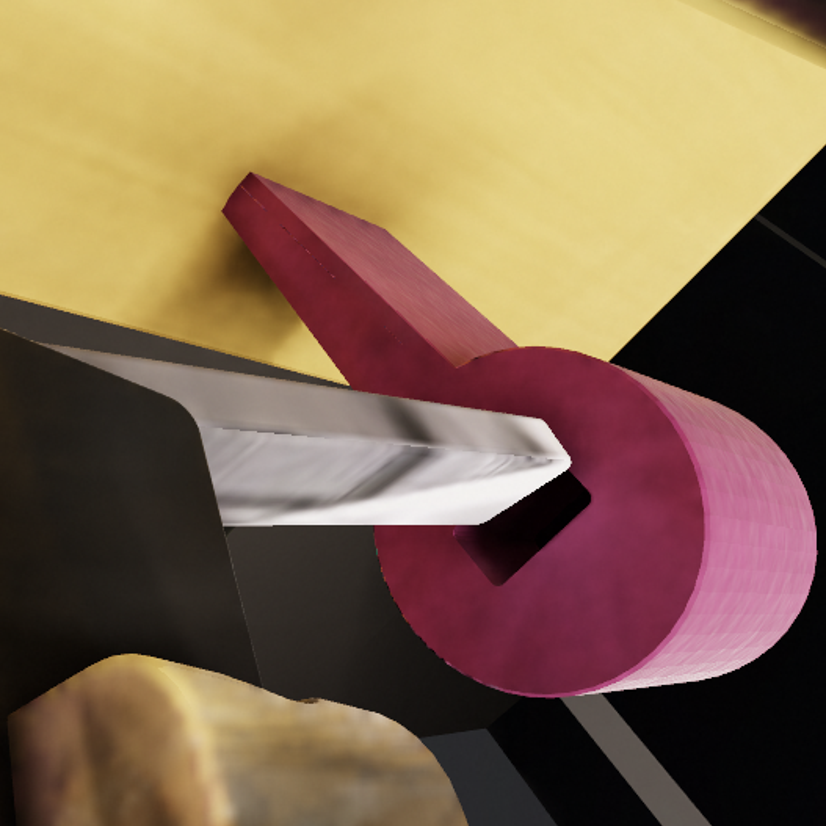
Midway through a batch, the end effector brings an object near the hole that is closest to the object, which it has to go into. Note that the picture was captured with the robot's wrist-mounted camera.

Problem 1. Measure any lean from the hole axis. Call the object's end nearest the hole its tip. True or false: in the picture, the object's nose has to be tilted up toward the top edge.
False

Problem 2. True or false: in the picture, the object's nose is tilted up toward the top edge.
True

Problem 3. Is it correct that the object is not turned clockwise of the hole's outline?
No

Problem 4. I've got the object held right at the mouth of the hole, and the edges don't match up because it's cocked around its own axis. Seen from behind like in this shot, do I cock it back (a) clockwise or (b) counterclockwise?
b

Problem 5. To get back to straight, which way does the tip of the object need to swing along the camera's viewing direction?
Toward the camera

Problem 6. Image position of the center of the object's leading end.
[515, 471]

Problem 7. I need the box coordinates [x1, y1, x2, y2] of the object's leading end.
[458, 416, 578, 524]

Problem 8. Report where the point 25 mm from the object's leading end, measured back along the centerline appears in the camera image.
[426, 464]

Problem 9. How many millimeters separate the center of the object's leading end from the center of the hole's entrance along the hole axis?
2.5 mm

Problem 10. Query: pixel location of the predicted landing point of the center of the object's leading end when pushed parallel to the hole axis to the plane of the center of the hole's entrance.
[524, 473]

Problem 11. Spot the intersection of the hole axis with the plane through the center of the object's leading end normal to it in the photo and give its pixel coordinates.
[510, 514]

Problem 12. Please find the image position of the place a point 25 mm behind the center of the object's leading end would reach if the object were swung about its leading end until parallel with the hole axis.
[418, 454]
